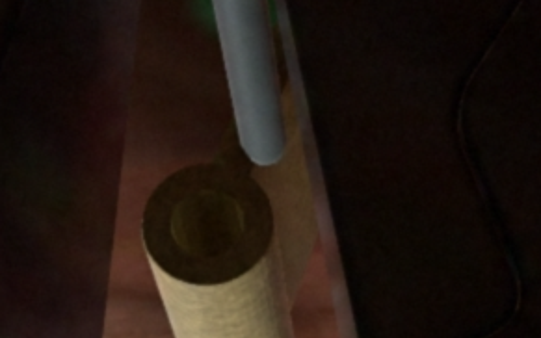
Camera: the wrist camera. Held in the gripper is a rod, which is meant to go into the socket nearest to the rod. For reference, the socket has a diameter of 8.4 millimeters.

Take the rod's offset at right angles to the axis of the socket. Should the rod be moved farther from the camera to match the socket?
Yes
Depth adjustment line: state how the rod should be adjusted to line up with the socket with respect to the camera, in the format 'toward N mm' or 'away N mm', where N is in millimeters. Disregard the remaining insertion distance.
away 3.9 mm
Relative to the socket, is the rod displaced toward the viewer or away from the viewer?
Toward the viewer
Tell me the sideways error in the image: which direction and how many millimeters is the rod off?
Right, 7.6 mm
